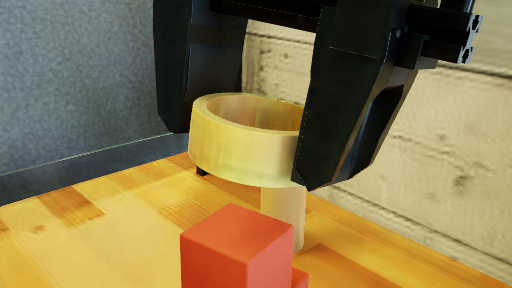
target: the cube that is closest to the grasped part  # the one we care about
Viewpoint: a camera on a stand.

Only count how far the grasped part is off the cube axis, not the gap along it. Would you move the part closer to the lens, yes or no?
No

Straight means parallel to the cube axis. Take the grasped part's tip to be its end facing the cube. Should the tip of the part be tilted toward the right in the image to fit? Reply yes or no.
yes
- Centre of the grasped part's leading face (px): [256, 158]
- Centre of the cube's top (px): [237, 228]
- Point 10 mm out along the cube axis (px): [237, 203]
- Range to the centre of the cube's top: 16.9 cm

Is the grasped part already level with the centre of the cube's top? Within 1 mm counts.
No
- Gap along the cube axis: 32.3 mm
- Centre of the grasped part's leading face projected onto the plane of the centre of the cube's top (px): [255, 249]
